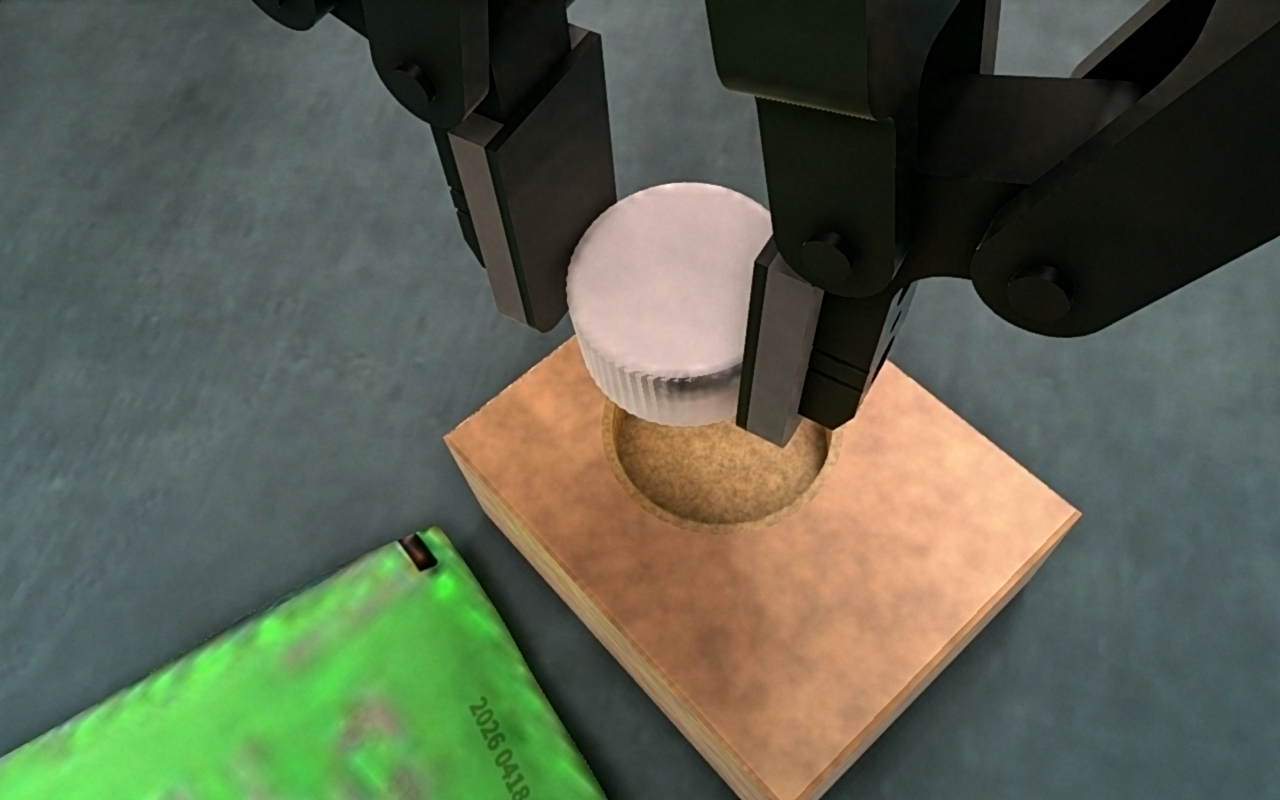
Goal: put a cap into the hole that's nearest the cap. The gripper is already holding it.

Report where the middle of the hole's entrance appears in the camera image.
(721, 421)
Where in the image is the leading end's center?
(687, 332)
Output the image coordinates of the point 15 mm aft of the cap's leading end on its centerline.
(682, 277)
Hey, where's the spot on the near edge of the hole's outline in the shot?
(726, 524)
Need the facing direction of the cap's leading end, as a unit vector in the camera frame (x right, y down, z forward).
[0.09, 0.43, 0.90]
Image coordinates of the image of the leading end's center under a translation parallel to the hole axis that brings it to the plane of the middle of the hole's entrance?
(693, 417)
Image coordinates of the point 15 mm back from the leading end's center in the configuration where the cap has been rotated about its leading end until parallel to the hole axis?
(683, 272)
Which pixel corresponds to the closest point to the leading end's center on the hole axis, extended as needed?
(719, 337)
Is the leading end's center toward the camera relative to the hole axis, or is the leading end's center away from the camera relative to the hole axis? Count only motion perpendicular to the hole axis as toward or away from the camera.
Away
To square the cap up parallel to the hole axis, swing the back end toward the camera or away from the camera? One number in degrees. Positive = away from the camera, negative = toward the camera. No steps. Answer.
+3
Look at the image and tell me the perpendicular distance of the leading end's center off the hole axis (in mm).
5 mm
